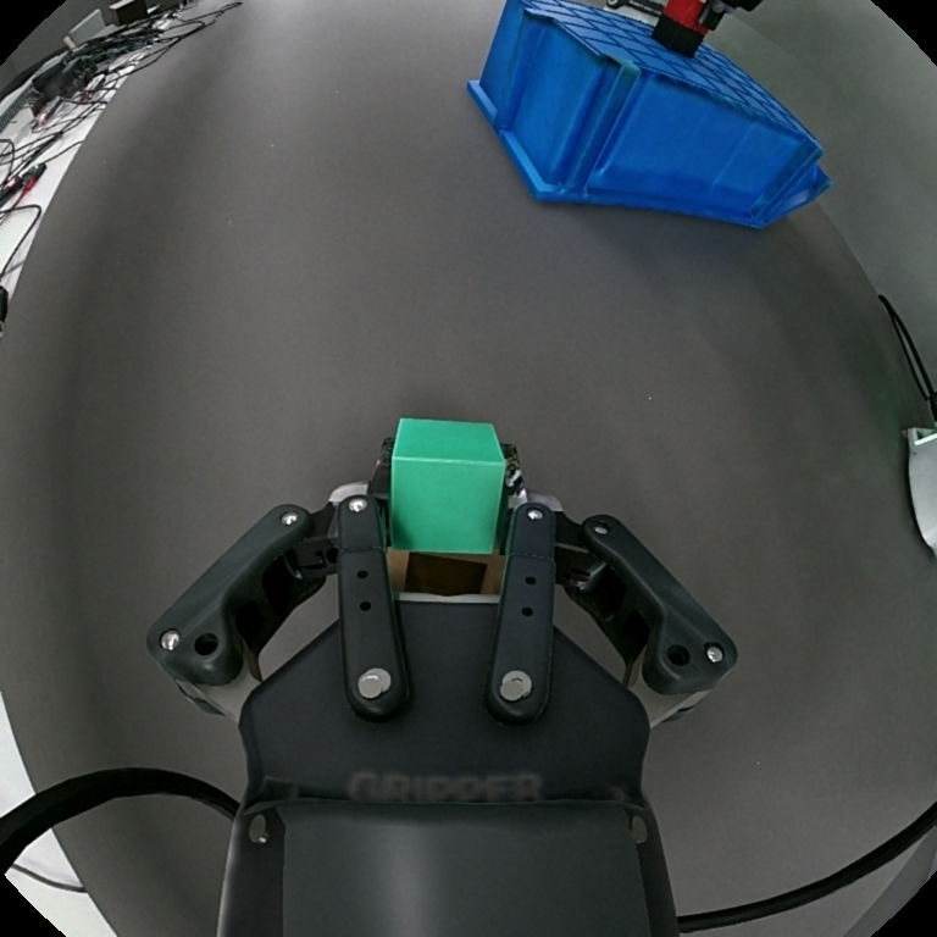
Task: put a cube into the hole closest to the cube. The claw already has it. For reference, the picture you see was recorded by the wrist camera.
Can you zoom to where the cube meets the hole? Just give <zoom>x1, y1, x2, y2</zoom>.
<zoom>260, 410, 590, 740</zoom>
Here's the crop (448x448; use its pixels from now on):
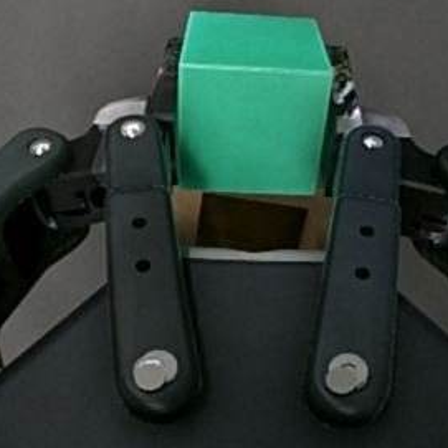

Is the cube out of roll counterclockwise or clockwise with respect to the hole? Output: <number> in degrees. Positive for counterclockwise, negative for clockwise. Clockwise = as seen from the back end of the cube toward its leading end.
2
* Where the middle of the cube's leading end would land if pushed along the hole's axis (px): [230, 232]
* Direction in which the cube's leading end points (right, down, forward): [-0.10, 0.89, 0.44]

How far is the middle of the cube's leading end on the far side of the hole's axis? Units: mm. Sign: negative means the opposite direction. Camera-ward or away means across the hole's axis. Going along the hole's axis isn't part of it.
-5.6

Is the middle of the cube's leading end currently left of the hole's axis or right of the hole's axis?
Left

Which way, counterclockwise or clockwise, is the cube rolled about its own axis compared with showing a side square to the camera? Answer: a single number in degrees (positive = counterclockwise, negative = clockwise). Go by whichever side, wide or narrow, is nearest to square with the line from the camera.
3

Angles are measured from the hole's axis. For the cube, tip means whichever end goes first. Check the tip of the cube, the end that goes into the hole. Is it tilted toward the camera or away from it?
Away from it

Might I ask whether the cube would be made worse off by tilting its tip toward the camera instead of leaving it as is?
No
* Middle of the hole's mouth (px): [256, 228]
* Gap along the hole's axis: 25.3 mm
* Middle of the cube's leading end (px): [245, 155]

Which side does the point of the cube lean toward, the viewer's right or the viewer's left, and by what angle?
The viewer's right, 5°
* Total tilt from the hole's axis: 12°
